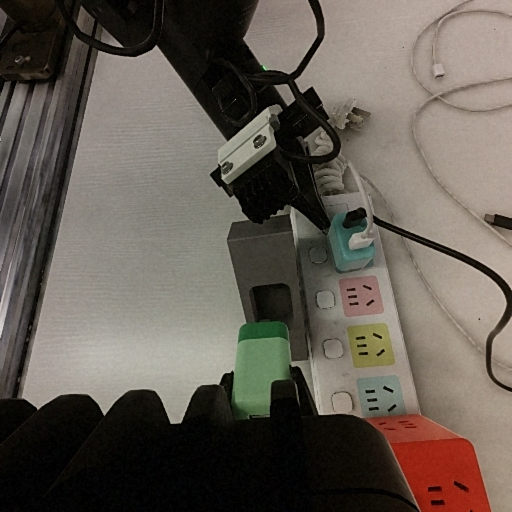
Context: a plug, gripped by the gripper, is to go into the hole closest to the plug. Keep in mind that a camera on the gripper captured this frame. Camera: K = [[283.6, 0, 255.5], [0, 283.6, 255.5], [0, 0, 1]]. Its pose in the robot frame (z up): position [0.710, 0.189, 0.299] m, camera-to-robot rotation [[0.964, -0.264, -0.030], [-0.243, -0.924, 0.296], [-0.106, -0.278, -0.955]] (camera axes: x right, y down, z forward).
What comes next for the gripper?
Roll the plug 3° counterclockwise, as seen from its tail end. Move the plug 4 mm right and 16 mm farther from the camera. Then guide it straight in.

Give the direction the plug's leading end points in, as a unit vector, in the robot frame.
[0.12, 0.69, -0.71]

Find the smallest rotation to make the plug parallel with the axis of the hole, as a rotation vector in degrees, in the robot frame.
[-1, 0, -1]

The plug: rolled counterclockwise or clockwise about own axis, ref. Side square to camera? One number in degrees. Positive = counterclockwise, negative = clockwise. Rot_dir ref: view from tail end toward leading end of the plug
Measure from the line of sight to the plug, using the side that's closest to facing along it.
6

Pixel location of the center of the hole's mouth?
(272, 309)

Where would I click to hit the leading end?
(266, 328)

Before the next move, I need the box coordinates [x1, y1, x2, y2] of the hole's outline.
[247, 282, 295, 333]

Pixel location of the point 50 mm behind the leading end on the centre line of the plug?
(266, 405)

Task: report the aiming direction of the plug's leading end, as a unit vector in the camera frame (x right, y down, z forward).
[0.03, -0.48, 0.88]

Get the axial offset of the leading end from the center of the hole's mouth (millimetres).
38 mm

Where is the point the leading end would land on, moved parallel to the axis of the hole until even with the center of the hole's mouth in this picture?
(266, 292)
